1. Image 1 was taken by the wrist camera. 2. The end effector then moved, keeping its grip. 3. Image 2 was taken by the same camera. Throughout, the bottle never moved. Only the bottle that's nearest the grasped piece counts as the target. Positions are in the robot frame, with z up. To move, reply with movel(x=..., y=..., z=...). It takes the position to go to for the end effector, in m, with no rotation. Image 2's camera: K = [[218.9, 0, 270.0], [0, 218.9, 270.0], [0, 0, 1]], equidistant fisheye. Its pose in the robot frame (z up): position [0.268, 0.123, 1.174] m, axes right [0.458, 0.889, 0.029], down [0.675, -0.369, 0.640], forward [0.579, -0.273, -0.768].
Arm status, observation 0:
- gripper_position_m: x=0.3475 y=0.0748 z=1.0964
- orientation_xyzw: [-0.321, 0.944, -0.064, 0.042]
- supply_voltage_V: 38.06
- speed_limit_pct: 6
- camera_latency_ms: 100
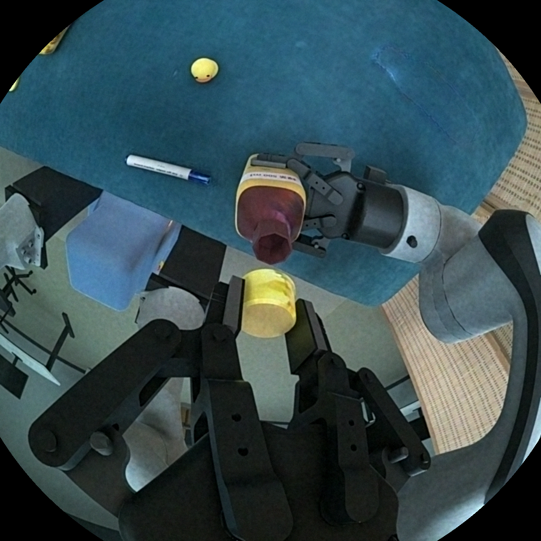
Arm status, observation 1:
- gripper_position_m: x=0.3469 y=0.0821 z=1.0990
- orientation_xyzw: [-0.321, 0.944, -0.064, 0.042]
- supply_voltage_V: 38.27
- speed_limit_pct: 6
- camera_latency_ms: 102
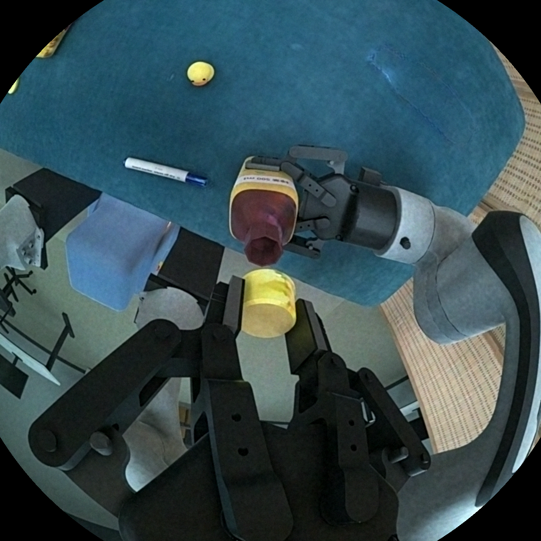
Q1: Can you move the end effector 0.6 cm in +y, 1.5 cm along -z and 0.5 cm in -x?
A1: movel(x=0.3419, y=0.0881, z=1.0840)

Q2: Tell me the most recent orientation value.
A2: [-0.321, 0.944, -0.064, 0.042]
